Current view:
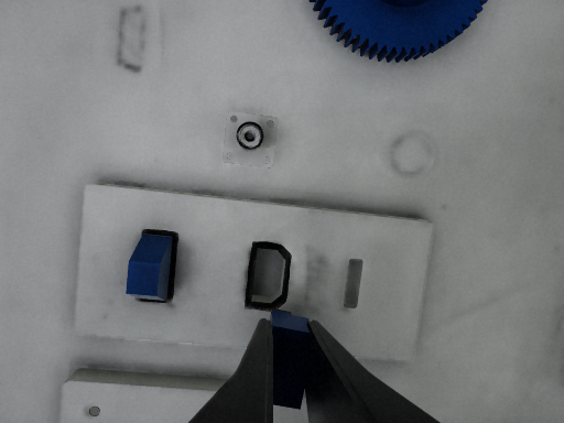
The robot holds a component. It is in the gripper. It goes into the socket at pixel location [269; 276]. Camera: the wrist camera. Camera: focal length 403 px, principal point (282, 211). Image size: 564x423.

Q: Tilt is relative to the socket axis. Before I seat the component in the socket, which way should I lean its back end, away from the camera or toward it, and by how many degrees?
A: Away from the camera, by 4 degrees.
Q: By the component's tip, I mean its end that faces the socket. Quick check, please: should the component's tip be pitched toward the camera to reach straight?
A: Yes
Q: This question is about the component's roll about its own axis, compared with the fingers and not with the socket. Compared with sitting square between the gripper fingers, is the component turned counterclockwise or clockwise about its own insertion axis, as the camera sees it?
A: Clockwise
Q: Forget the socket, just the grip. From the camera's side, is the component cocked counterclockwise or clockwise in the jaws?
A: clockwise
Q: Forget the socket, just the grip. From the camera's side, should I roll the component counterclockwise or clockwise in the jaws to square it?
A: counterclockwise
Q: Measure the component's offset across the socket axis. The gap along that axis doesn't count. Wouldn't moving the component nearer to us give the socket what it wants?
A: Yes
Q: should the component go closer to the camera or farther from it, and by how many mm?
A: closer to the camera, 19.2 mm
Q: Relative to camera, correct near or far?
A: Near
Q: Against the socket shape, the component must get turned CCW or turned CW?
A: CCW
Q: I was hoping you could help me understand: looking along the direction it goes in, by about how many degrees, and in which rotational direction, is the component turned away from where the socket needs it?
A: 5° clockwise
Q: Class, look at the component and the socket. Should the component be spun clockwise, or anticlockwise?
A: anticlockwise
